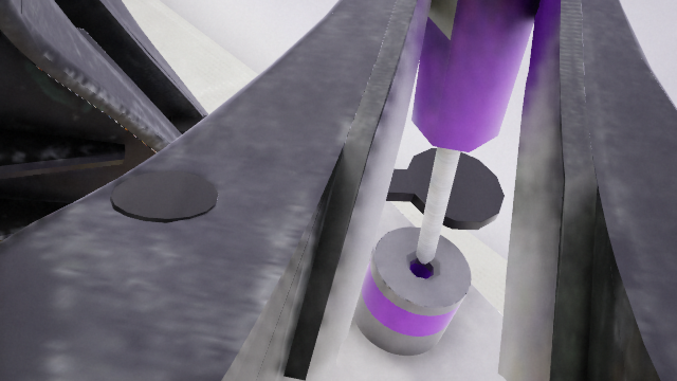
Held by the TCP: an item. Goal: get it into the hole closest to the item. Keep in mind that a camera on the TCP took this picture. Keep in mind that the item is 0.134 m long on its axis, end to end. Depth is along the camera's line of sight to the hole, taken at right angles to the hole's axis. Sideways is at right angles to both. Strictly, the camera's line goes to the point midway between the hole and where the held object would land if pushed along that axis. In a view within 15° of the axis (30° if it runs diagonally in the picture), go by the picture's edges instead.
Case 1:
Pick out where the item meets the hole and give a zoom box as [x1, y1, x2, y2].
[370, 160, 510, 300]
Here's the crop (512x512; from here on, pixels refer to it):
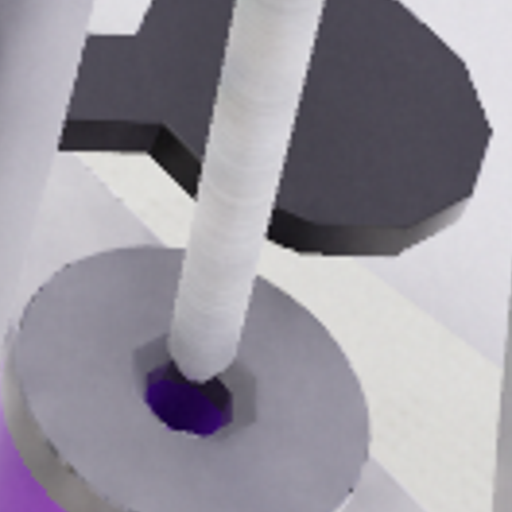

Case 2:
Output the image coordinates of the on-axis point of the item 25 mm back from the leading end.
[231, 215]

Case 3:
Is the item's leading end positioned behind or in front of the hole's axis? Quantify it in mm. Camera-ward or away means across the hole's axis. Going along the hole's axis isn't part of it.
in front, 0.2 mm

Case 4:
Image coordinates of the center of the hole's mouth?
[194, 386]

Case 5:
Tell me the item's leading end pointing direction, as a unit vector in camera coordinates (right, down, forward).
[0.00, 0.48, 0.88]

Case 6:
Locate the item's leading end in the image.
[197, 366]

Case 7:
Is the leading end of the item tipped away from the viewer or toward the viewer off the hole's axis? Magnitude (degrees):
away, 20°

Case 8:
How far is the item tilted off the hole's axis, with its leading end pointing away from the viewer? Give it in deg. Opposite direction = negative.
20

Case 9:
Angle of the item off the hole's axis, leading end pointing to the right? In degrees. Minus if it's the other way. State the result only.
6

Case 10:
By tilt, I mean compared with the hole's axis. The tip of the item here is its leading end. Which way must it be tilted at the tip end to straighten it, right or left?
left

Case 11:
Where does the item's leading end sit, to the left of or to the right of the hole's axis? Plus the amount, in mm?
left, 0.5 mm

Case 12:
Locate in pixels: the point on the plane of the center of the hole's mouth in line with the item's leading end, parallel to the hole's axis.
[188, 385]
